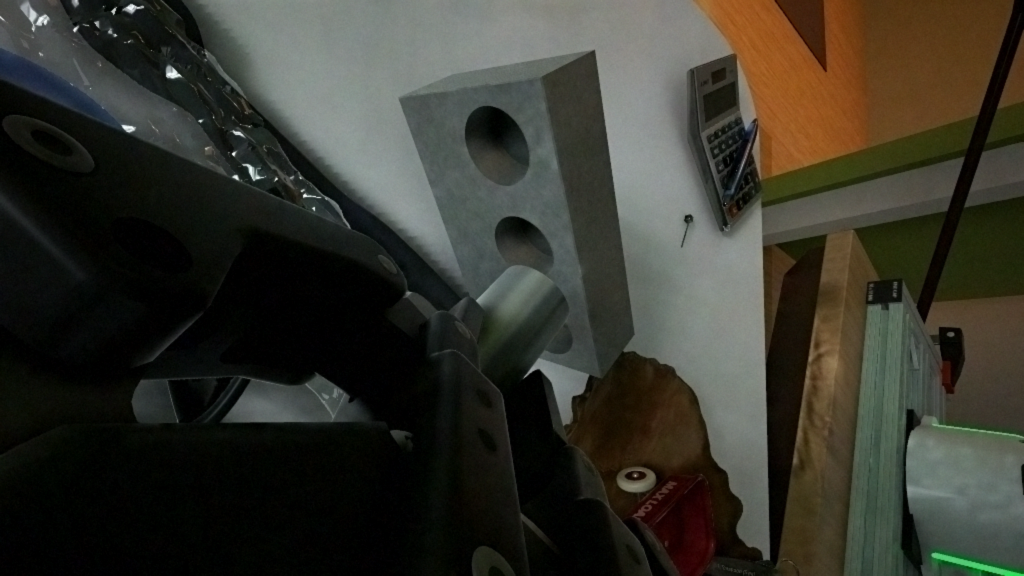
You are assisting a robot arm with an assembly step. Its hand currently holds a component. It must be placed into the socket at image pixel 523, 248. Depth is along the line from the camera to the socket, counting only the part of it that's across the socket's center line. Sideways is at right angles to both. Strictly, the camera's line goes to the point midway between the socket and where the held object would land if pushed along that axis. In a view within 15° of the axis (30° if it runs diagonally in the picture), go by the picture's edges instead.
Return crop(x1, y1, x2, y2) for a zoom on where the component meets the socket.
crop(410, 80, 740, 410)
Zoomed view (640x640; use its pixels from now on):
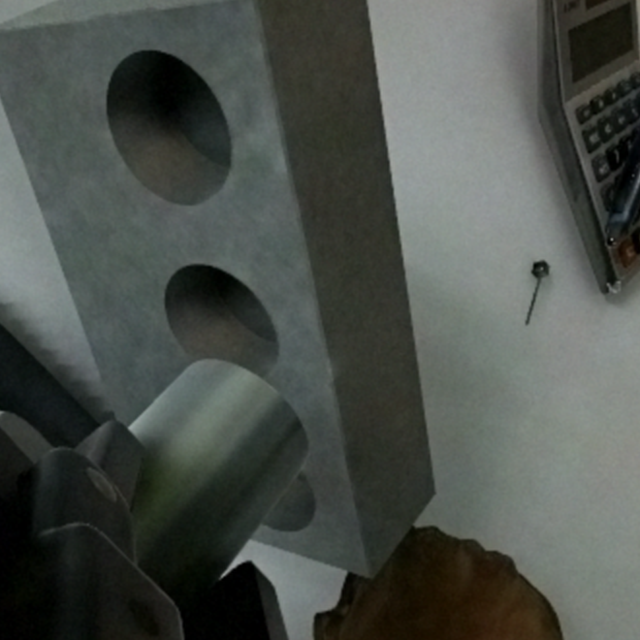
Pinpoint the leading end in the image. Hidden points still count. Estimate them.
(245, 417)
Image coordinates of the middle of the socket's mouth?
(219, 327)
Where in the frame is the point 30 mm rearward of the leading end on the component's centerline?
(140, 539)
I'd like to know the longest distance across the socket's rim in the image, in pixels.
140 px
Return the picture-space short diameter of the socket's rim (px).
90 px
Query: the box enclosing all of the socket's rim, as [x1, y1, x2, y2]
[164, 264, 278, 386]
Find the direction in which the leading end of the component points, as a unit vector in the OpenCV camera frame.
[0.58, -0.64, 0.50]
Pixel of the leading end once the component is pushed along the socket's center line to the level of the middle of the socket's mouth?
(318, 344)
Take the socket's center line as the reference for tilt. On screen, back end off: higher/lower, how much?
Lower, 4°
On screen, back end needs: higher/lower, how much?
Higher, 4°
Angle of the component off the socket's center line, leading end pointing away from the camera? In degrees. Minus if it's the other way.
-5
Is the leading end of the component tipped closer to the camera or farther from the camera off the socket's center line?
closer
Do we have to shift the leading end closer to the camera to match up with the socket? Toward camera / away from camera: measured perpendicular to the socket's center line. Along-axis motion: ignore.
no
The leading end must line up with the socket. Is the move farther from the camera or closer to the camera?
farther
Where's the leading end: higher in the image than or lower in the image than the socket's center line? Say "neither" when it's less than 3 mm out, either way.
lower
